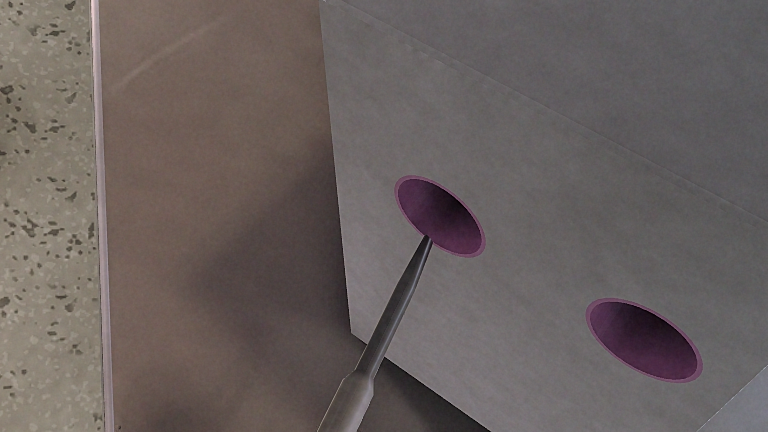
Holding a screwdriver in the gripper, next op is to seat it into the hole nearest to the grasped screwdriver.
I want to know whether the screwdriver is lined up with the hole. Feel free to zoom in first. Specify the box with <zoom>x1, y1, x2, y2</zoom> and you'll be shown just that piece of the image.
<zoom>290, 110, 590, 410</zoom>
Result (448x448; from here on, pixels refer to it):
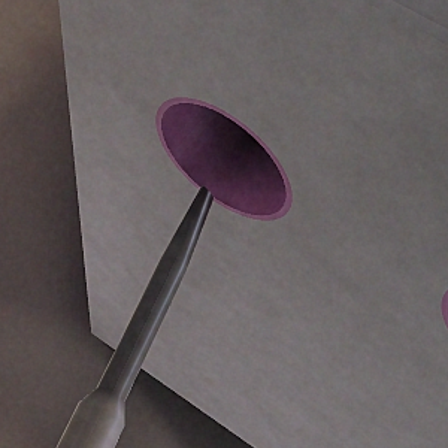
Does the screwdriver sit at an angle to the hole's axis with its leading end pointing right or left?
left
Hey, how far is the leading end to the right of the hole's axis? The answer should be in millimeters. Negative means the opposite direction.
1
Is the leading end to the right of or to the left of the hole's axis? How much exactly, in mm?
1 mm right
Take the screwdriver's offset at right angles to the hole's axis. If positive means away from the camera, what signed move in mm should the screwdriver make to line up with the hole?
-1 mm
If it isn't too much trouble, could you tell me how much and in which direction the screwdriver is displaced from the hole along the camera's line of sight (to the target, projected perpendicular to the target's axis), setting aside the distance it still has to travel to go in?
1 mm away from the camera
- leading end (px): (207, 192)
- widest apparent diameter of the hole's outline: 152 px
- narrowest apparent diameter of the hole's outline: 72 px
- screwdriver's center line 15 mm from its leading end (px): (128, 358)
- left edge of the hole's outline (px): (164, 111)
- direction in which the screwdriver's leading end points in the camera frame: [0.41, -0.78, 0.47]
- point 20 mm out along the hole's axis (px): (58, 351)
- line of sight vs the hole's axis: 61°
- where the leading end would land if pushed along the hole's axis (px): (223, 173)
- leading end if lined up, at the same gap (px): (206, 179)
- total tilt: 13°
